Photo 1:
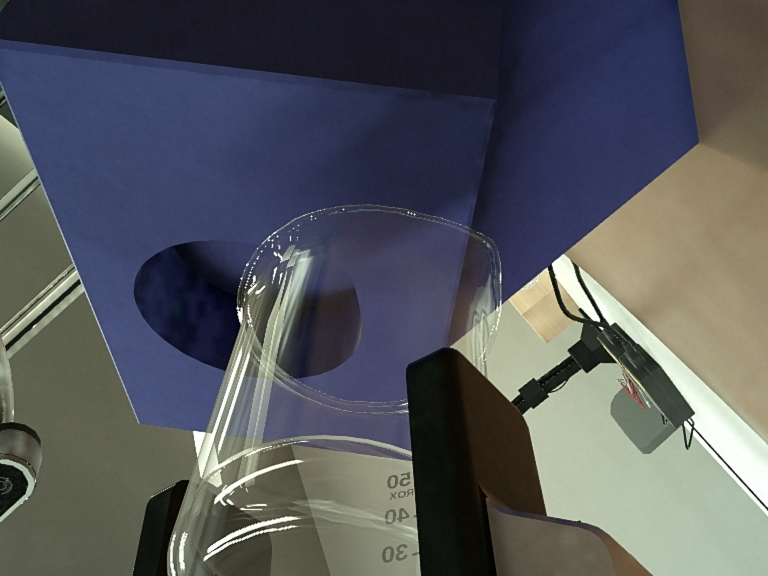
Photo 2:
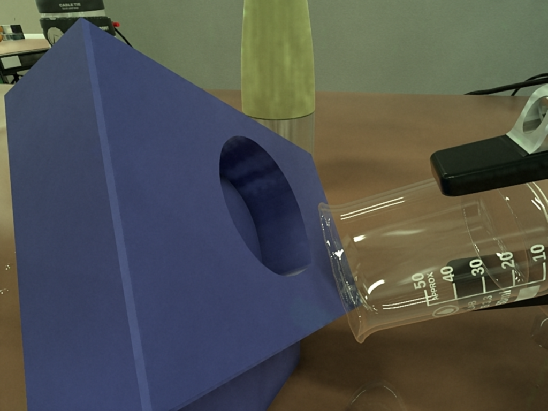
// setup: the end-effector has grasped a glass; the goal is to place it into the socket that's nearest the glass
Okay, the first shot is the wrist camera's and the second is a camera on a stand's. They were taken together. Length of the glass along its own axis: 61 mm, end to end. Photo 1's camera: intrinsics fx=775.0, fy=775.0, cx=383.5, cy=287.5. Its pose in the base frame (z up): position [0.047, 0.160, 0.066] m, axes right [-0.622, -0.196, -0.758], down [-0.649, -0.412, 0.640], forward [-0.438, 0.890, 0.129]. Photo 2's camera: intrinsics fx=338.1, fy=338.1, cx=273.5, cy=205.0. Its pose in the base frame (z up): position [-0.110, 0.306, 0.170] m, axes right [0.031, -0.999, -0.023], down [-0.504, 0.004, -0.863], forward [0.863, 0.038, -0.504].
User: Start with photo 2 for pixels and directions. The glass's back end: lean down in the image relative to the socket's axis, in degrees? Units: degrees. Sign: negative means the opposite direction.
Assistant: 5
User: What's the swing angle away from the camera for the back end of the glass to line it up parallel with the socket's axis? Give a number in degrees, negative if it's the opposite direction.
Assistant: -15
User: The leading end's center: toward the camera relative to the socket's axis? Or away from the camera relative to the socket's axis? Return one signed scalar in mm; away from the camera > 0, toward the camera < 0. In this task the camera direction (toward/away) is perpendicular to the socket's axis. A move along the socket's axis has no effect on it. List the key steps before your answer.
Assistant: Photo 2: leading end at (339, 274), socket at (271, 208)
Photo 1: leading end at (377, 311), socket at (255, 315)
Let g be the gap along the axis, d the offset away from photo 2's camera, and s the offset downward in photo 2
s ≈ 29.0 mm
In photo 2 it looks 12.4 mm out along the axis: 0.9 g + 0.43 d - 0.06 s = 12.4
In photo 1 it looks -6.7 mm out along the axis: 0.83 g - 0.52 d - 0.21 s = -6.7
Solving: g = 8.6 mm, d = 14.9 mm
Final answer: 14.9
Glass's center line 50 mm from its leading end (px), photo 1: (352, 538)
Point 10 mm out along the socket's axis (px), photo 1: (244, 354)
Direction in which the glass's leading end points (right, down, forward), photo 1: [0.06, -0.59, 0.80]
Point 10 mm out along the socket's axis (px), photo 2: (297, 197)
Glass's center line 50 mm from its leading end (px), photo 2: (490, 237)
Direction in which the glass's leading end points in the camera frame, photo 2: [-0.94, 0.28, 0.19]
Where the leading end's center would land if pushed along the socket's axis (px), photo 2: (317, 281)
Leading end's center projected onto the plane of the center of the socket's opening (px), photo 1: (382, 275)
